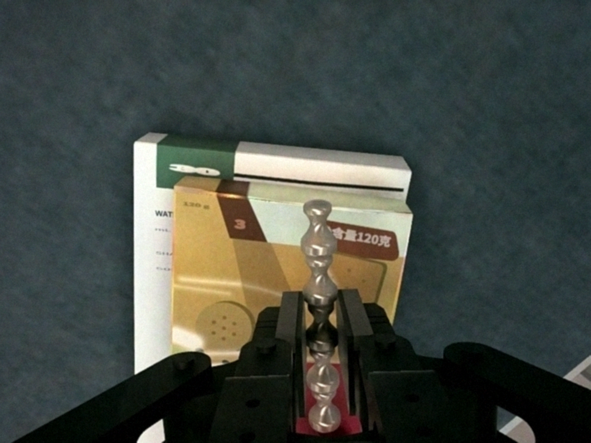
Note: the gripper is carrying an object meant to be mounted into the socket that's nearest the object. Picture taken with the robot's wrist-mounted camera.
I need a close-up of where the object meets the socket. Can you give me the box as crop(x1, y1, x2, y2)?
crop(270, 293, 420, 443)
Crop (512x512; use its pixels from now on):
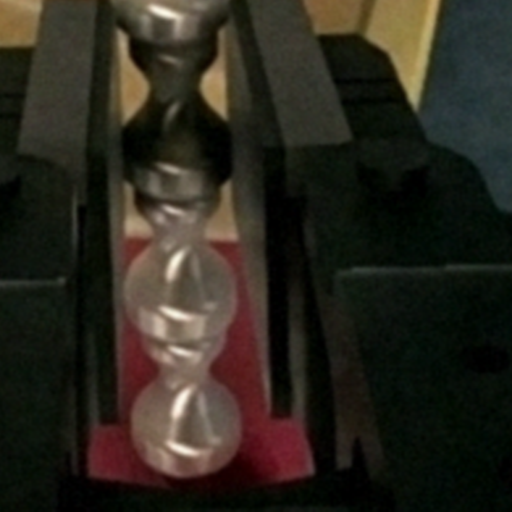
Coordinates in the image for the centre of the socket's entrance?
(219, 465)
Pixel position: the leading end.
(186, 442)
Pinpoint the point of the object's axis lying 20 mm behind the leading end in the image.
(181, 276)
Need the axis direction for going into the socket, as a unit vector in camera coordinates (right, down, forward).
[-0.10, 0.93, 0.34]
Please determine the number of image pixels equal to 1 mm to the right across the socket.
10.0
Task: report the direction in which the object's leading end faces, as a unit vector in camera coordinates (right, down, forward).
[0.05, 0.94, 0.33]
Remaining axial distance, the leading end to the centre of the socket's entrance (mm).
2.3 mm
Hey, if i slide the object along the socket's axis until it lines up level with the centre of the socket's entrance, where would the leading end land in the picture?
(184, 460)
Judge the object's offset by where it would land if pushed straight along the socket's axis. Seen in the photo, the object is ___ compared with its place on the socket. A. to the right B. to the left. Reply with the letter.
B
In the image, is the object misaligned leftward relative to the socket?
Yes
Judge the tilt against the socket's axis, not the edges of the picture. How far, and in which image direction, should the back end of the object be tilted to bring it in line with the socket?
8.3° to the right
